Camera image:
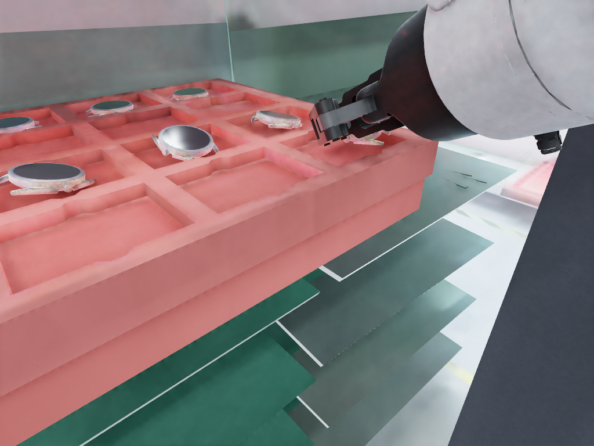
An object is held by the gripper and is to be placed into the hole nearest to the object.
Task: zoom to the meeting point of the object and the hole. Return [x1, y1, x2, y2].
[230, 30, 470, 270]
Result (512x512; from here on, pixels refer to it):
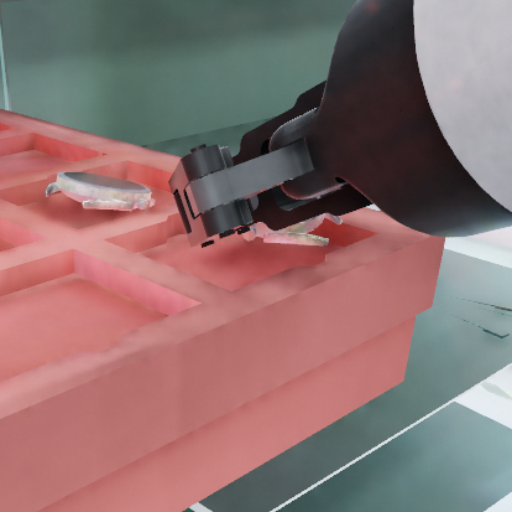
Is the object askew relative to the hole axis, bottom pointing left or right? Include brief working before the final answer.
Bottom at [266, 222]
10 mm back along its center line: [269, 199]
If it were straight, that would be at [268, 198]
The difference has a component of 1.4 px right
At about 2.43 px/mm, that's 1.4 / 2.43 = 0.6 mm
Its upper end leans asin(0.6 / 10) = 3° that way, so its bottom points left
Answer: left
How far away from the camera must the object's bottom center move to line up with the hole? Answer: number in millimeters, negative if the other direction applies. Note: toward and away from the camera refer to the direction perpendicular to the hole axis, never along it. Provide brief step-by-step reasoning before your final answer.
Bottom at [266, 222], hole at [241, 236]
Gap along the axis ≈ 4.0 mm
Pushed straight in, it lands at [266, 231]
Its miss has a component of 6.1 px away from the camera
Scale that way ≈ 0.8 px/mm
Offset = 6.1 / 0.8 = 7.6 mm
Answer: -7.6
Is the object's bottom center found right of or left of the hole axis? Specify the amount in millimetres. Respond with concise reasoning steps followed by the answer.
Bottom at [266, 222], hole at [241, 236]
Gap along the axis ≈ 4.0 mm
Pushed straight in, it lands at [266, 231]
Its miss has a component of 23.7 px right
Scale that way ≈ 2.39 px/mm
Offset = 23.7 / 2.39 = 9.9 mm
Answer: right, 9.9 mm
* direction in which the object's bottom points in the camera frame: [-0.04, 0.79, 0.61]
